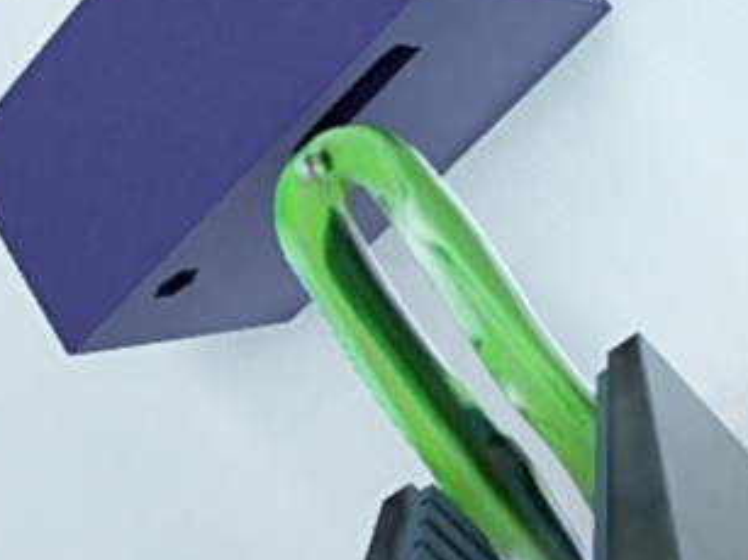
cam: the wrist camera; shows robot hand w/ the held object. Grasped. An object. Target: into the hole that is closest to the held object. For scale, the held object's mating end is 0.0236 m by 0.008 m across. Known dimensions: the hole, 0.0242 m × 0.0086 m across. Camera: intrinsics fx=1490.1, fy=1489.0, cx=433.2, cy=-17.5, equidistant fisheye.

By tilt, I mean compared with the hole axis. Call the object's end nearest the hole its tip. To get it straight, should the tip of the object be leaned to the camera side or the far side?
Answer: Lean it 3° to the camera side.
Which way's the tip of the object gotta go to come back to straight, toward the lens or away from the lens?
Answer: Toward
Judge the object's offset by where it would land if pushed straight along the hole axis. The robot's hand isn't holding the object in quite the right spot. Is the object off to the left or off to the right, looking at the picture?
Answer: It's off to the left.
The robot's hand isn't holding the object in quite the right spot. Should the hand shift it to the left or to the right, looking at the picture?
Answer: It should shift it to the right.
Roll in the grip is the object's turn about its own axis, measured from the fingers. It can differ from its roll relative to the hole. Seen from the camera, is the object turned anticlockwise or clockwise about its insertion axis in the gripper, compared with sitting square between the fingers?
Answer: Clockwise
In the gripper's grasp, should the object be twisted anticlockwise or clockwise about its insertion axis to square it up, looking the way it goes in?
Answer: Anticlockwise
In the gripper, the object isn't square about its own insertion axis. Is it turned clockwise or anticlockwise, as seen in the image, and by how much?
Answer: clockwise, 8°
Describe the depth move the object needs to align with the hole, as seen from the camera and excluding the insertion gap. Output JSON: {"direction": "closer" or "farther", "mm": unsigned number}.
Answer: {"direction": "farther", "mm": 9.8}
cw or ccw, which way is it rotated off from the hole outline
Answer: cw
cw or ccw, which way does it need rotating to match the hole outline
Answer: ccw
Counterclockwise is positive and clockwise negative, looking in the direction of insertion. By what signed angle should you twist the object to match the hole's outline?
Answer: +14°
